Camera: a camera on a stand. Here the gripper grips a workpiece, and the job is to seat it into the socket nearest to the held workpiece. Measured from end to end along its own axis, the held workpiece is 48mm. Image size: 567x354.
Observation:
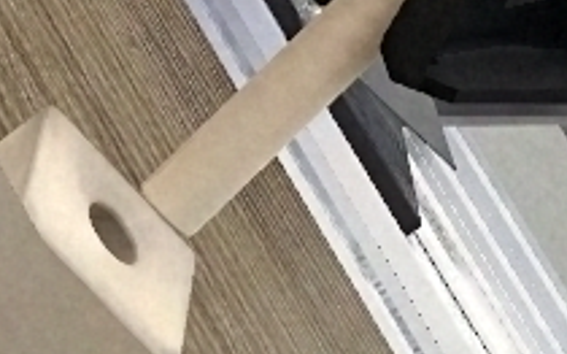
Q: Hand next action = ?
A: Tilt the workpiece's back end 8° down in the image and 12° towards the camera, pivoting on its leading end. Move the workpiece 1.7 mm up in the image and 1.6 mm away from the camera. Then push it straight in.
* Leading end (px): [164, 212]
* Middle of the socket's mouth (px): [115, 232]
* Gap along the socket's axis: 8.1 mm
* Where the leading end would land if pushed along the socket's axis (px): [118, 245]
